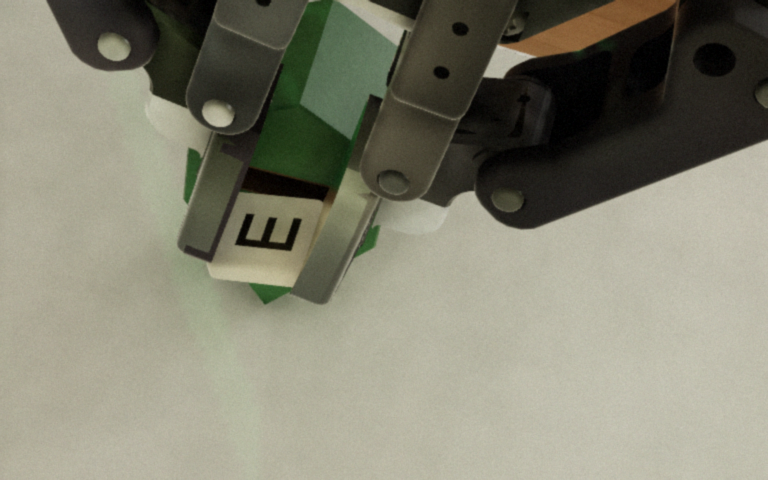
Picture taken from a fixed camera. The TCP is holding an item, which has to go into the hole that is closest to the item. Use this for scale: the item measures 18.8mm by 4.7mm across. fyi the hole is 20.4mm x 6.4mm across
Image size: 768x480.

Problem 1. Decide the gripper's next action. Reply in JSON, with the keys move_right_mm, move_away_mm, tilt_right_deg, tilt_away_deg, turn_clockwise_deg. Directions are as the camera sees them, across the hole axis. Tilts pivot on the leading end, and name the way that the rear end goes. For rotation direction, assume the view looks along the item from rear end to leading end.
{"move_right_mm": 0.0, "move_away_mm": 0.1, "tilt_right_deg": 1, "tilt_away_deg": -1, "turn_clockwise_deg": 15}

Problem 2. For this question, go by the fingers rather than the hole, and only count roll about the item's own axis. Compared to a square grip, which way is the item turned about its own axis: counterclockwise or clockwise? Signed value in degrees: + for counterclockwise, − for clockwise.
23
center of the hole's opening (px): (284, 187)
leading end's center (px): (280, 201)
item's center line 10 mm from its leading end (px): (266, 240)
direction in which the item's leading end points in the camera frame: [0.21, -0.75, 0.63]
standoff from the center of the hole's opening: 4 mm
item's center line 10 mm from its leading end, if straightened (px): (268, 240)
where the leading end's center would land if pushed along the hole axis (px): (285, 187)
